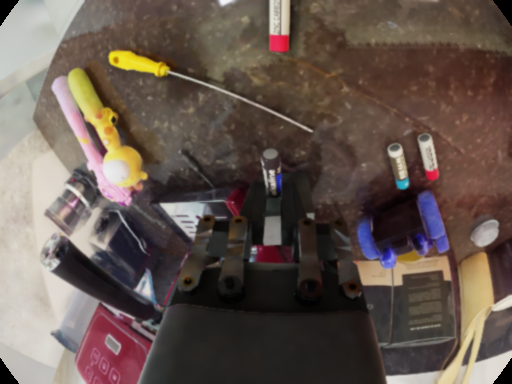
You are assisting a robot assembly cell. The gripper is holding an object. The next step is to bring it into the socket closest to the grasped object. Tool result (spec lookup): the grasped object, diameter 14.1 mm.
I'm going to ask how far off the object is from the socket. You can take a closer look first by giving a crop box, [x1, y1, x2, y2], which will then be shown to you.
[230, 120, 330, 220]
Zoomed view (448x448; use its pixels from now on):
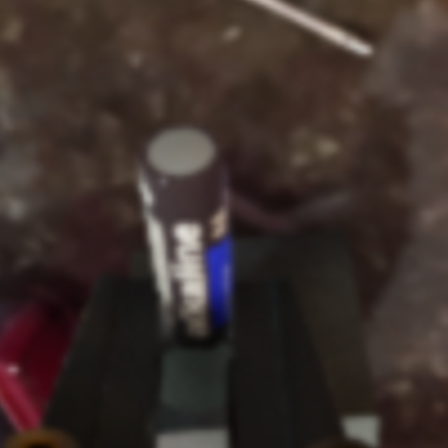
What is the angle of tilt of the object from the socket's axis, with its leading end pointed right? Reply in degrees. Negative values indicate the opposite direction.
-3
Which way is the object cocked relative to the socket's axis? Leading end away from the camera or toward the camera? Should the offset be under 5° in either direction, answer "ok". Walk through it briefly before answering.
If it were straight, the object would be seen about 45° from end-on
It's seen about 34° from end-on
Its rear end leans 45 - 34 = 11° toward the camera, so its leading end points away from the camera
Answer: Away
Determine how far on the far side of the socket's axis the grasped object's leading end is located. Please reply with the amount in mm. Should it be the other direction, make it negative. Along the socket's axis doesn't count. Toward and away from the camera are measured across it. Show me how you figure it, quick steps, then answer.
Leading end at (199, 327), socket at (199, 374)
Gap along the axis ≈ 10.2 mm
Pushed straight in, it lands at (206, 361)
Its miss has a component of 11.0 px away from the camera
Scale that way ≈ 3.51 px/mm
Offset = 11.0 / 3.51 = 3.1 mm
Answer: 3.1
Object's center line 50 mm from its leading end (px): (180, 151)
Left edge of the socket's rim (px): (152, 383)
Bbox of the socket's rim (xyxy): [152, 340, 246, 410]
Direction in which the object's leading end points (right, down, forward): [0.13, 0.57, 0.81]
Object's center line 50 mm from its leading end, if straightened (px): (158, 118)
